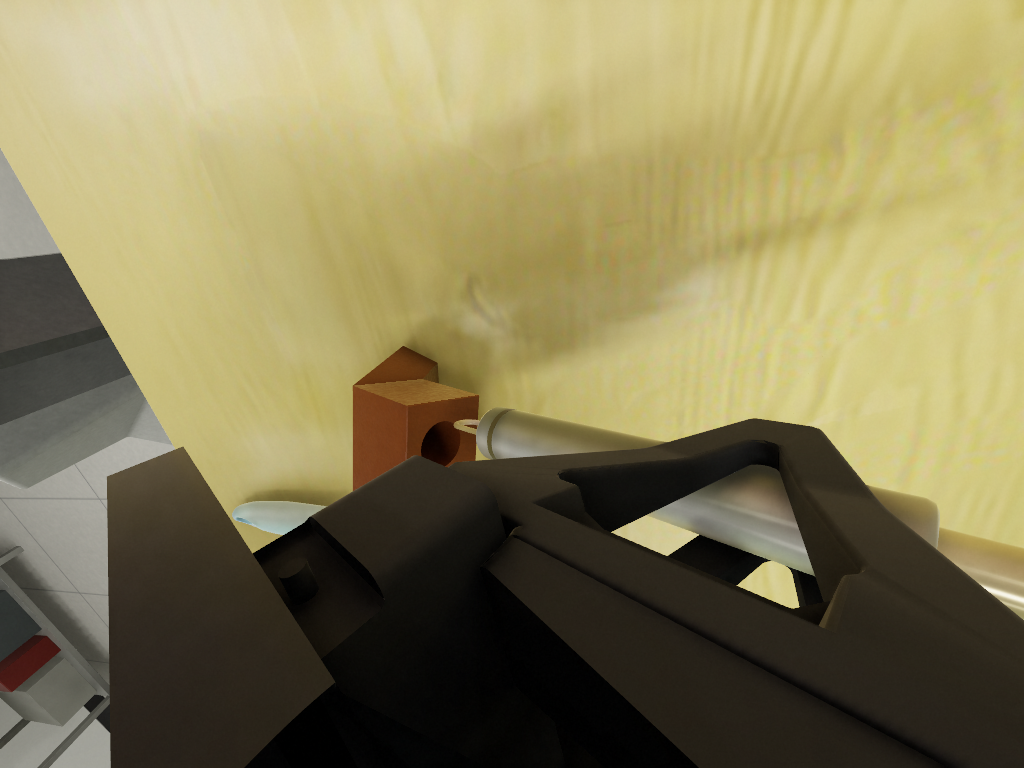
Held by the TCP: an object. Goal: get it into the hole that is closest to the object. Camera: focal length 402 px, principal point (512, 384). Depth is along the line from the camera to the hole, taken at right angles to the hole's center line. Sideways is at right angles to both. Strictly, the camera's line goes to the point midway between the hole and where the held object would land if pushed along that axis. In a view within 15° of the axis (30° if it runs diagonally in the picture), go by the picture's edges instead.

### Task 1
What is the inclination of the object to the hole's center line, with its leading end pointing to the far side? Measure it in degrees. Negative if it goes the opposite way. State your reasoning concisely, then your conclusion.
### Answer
Leading end at (459, 422)
50 mm back along its center line: (558, 450)
If it were straight, that would be at (563, 459)
The difference has a component of 7.2 px to the near side
At about 1.7 px/mm, that's 7.2 / 1.7 = 4.2 mm
Its back end leans asin(4.2 / 50) = 5° that way, so its leading end points to the far side
Final answer: 5
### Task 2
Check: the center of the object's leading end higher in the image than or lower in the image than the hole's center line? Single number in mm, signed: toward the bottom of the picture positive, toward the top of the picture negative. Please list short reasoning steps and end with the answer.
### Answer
Leading end at (459, 422), hole at (441, 444)
Gap along the axis ≈ 9.1 mm
Pushed straight in, it lands at (445, 417)
Its miss has a component of 27.3 px toward the top of the picture
Scale that way ≈ 2.46 px/mm
Offset = 27.3 / 2.46 = 11.1 mm
Final answer: -11.1
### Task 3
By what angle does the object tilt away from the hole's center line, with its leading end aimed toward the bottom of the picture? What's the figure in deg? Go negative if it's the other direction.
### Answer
2
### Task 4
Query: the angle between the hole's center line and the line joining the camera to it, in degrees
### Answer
43
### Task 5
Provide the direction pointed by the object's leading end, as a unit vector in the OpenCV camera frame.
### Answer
[-0.70, -0.11, 0.71]
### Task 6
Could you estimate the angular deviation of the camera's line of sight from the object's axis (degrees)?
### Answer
39
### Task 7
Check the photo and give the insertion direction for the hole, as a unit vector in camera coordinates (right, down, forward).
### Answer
[-0.74, -0.17, 0.65]
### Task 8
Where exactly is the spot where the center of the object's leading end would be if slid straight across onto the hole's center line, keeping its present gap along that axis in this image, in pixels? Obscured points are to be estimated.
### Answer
(455, 451)
